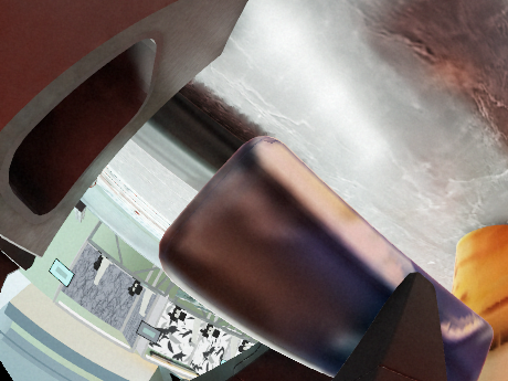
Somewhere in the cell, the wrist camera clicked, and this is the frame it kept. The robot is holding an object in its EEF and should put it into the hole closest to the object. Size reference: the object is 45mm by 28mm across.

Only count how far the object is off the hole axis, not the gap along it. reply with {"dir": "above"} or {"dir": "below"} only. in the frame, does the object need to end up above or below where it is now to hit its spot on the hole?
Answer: {"dir": "below"}
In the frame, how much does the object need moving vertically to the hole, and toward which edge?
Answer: 6 mm, toward the bottom edge
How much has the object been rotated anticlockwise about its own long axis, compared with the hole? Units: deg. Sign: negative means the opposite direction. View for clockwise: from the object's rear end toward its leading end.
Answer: 13
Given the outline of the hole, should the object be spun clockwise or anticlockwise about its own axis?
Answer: Clockwise
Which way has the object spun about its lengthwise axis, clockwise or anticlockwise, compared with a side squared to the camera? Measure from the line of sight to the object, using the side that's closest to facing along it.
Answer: Clockwise
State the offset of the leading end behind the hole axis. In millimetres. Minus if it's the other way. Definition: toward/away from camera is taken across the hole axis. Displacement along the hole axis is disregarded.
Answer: 7
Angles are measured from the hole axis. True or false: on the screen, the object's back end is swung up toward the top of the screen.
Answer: False
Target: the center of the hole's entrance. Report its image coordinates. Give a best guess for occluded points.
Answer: (89, 126)
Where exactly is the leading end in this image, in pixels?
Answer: (202, 189)
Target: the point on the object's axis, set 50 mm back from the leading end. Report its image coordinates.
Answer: (338, 298)
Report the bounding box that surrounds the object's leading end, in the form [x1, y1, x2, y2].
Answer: [152, 128, 257, 245]
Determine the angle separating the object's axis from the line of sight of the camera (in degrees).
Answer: 88°
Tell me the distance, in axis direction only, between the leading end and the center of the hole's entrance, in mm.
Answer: 32 mm
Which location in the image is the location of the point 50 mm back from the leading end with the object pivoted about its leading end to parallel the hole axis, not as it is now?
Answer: (351, 277)
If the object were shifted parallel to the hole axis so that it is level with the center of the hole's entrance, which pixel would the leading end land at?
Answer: (111, 116)
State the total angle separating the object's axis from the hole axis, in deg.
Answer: 9°
